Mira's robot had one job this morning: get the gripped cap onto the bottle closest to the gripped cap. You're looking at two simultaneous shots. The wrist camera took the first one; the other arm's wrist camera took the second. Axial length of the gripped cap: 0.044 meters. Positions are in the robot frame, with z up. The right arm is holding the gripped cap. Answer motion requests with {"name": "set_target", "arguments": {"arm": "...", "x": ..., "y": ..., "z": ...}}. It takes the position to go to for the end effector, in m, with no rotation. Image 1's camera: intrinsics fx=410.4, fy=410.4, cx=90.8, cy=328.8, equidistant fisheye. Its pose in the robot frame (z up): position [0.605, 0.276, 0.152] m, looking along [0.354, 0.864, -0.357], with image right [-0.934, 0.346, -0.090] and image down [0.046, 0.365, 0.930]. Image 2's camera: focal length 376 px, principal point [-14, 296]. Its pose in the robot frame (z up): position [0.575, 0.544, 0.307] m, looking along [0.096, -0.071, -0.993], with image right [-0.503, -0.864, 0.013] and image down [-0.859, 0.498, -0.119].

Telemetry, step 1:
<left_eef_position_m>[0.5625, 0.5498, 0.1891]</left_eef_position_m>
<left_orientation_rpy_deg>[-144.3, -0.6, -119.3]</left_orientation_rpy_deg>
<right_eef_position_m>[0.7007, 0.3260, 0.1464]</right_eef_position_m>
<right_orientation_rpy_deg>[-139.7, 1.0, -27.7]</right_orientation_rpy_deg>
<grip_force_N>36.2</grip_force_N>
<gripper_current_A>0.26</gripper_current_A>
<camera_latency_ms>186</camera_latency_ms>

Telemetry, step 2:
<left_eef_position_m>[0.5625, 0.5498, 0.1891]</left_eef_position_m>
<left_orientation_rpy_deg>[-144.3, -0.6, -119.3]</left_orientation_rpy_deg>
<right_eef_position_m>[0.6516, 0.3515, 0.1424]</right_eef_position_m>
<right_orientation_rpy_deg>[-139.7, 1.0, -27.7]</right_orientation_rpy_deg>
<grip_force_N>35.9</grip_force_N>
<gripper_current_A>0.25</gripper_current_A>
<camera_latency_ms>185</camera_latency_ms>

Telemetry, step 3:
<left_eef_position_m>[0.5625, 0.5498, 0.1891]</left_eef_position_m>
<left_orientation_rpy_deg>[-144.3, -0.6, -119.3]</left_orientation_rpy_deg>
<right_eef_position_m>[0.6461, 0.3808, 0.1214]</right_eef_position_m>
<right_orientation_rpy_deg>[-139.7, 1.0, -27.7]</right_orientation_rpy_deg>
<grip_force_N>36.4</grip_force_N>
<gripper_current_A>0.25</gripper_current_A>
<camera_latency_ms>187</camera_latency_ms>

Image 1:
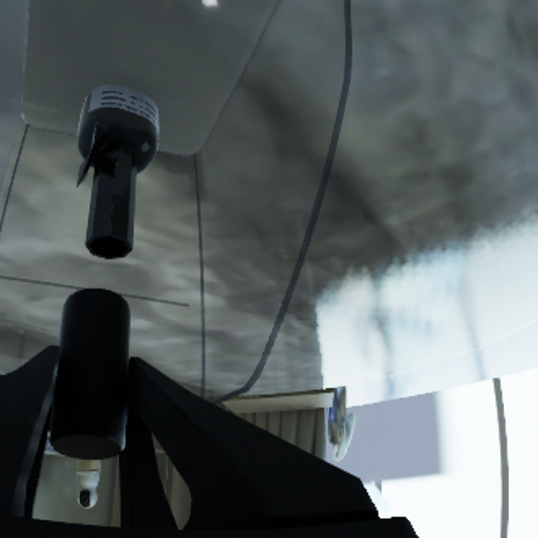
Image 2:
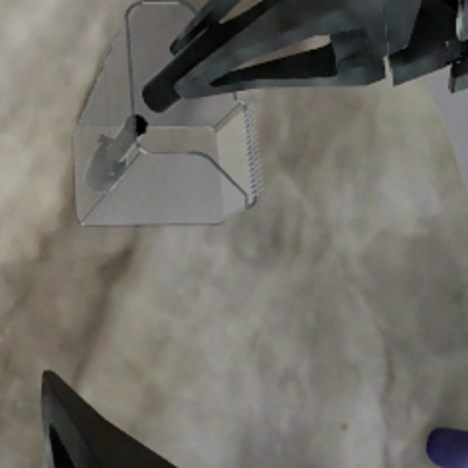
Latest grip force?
36.4 N

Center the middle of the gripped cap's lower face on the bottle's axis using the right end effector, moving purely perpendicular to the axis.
{"name": "set_target", "arguments": {"arm": "right", "x": 0.6450, "y": 0.3839, "z": 0.1214}}
